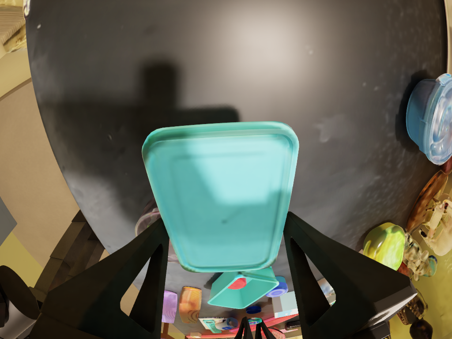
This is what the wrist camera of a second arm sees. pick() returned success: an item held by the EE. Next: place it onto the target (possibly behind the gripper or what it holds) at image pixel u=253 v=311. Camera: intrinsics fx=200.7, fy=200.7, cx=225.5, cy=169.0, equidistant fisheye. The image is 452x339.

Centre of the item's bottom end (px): (253, 320)
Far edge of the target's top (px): (253, 313)
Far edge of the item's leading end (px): (253, 322)
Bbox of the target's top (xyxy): [245, 308, 261, 314]
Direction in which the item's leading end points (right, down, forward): [0.01, -0.50, 0.87]

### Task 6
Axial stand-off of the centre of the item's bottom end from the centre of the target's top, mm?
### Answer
Can't tell exactly at this size: about 0 to 30 mm. A closer look would help.
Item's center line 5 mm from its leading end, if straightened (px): (253, 322)
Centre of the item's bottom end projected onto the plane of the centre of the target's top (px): (252, 312)
